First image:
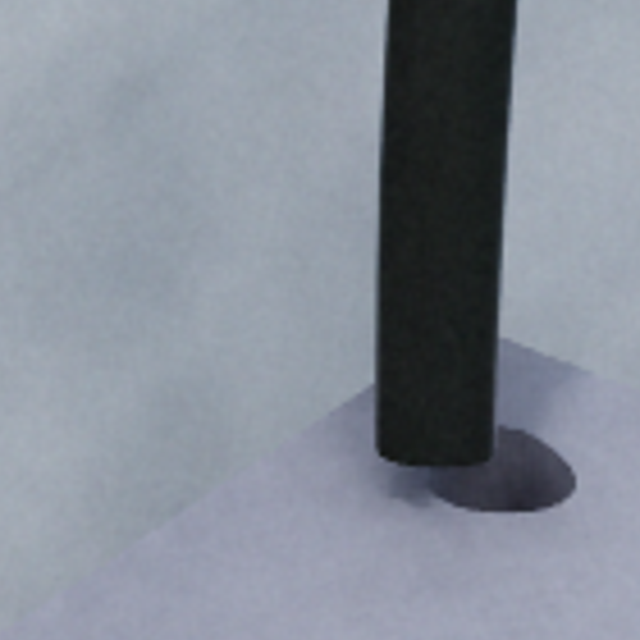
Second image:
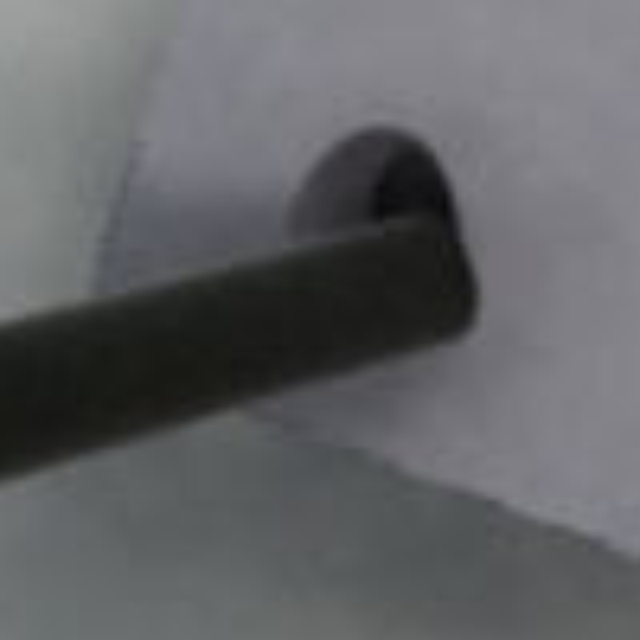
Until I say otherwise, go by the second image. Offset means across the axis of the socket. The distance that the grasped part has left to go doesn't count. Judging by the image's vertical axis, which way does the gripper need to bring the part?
Up

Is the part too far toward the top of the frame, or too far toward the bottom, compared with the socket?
Too far toward the bottom

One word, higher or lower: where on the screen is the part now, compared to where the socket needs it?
lower

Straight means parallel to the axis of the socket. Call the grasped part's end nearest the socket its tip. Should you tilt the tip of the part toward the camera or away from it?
away

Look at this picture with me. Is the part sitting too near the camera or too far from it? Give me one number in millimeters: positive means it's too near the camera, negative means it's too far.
+2 mm

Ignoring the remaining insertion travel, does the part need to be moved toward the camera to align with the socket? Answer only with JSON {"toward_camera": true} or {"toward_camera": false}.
{"toward_camera": false}

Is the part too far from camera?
No
